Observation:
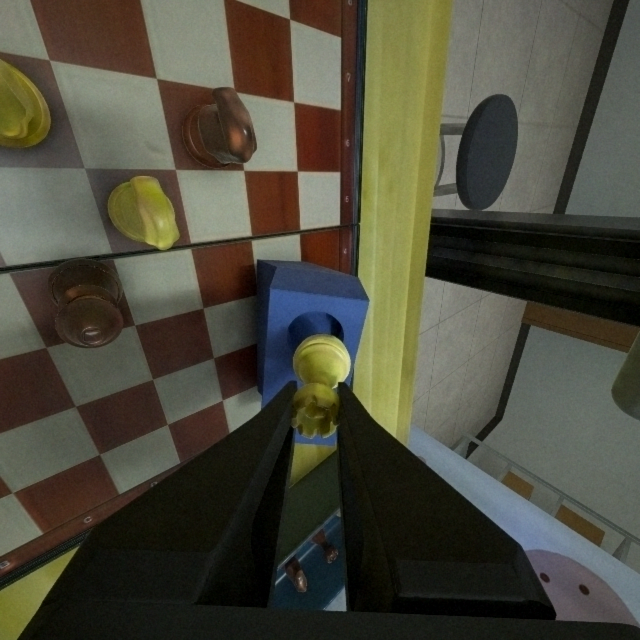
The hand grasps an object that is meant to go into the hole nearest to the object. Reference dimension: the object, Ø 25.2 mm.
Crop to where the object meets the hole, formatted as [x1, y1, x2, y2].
[220, 300, 400, 480]
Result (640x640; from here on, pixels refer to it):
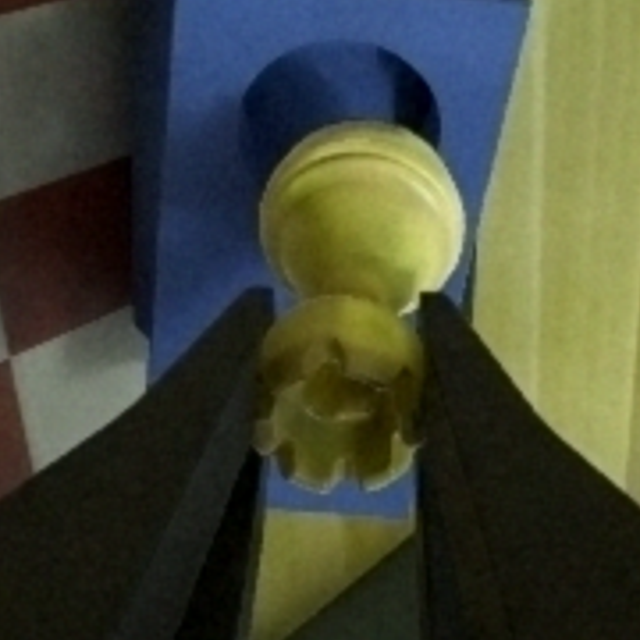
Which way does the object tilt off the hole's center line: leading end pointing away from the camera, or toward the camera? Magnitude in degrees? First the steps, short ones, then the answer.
Leading end at (364, 198)
30 mm back along its center line: (346, 345)
If it were straight, that would be at (376, 362)
The difference has a component of 17.4 px toward the camera
At about 7.46 px/mm, that's 17.4 / 7.46 = 2.3 mm
Its rear end leans asin(2.3 / 30) = 4° that way, so its leading end points away from the camera
Final answer: Away, 4°
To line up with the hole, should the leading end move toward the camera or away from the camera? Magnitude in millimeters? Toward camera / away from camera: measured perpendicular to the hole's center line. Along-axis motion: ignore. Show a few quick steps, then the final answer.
Leading end at (364, 198), hole at (338, 132)
Gap along the axis ≈ 12.2 mm
Pushed straight in, it lands at (361, 149)
Its miss has a component of 18.4 px away from the camera
Scale that way ≈ 6.18 px/mm
Offset = 18.4 / 6.18 = 3.0 mm
Final answer: Toward, 3.0 mm
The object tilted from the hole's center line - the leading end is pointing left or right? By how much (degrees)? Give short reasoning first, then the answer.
Leading end at (364, 198)
30 mm back along its center line: (346, 345)
If it were straight, that would be at (376, 362)
The difference has a component of 29.0 px left
At about 9.75 px/mm, that's 29.0 / 9.75 = 3.0 mm
Its rear end leans asin(3.0 / 30) = 6° that way, so its leading end points right
Final answer: Right, 6°
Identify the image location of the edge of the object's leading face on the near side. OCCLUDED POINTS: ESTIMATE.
(361, 116)
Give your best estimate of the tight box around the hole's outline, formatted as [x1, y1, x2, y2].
[235, 39, 440, 217]
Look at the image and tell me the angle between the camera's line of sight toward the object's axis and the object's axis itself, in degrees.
30°
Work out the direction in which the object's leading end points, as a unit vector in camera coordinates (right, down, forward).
[0.07, -0.38, 0.92]
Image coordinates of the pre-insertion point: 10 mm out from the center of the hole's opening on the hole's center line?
(340, 171)
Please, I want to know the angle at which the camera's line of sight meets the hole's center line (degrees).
30°
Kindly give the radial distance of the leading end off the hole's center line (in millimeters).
4.2 mm
